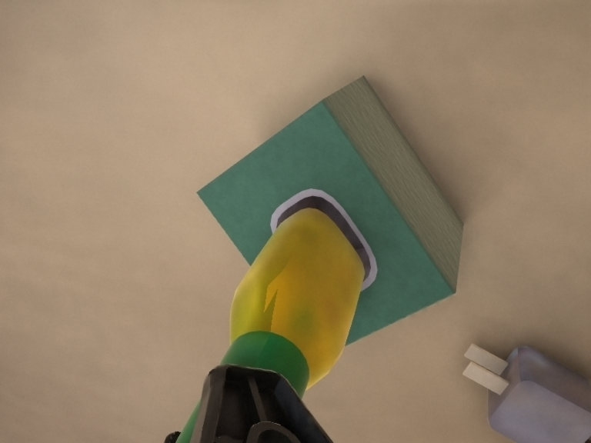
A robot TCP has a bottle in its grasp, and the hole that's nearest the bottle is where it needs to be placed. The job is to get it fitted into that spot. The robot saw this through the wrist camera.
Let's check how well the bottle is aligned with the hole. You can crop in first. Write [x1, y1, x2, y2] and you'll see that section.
[140, 110, 420, 390]
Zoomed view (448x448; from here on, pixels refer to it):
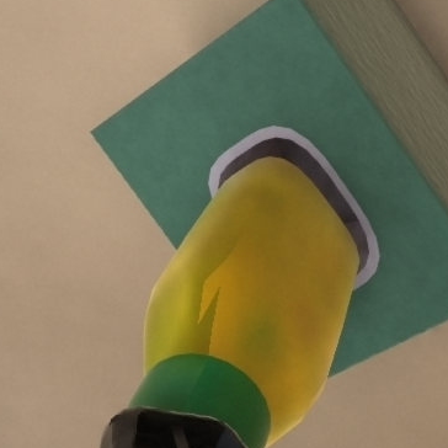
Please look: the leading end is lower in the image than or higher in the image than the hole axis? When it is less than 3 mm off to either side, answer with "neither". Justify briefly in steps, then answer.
Leading end at (289, 226), hole at (292, 219)
Gap along the axis ≈ 4.3 mm
Pushed straight in, it lands at (295, 218)
Its miss has a component of 1.9 px up in the image
Scale that way ≈ 4.84 px/mm
Offset = 1.9 / 4.84 = 0.4 mm
Answer: neither
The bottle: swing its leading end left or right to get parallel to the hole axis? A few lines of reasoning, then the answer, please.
Leading end at (289, 226)
50 mm back along its center line: (217, 386)
If it were straight, that would be at (192, 370)
The difference has a component of 24.4 px right
At about 7.02 px/mm, that's 24.4 / 7.02 = 3.5 mm
Its back end leans asin(3.5 / 50) = 4° that way, so its leading end points left
Answer: Right
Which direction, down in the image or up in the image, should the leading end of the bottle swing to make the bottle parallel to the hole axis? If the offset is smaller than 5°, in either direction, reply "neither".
neither
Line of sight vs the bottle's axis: 28°
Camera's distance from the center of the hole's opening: 17.3 cm
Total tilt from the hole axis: 5°
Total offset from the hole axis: 0.7 mm
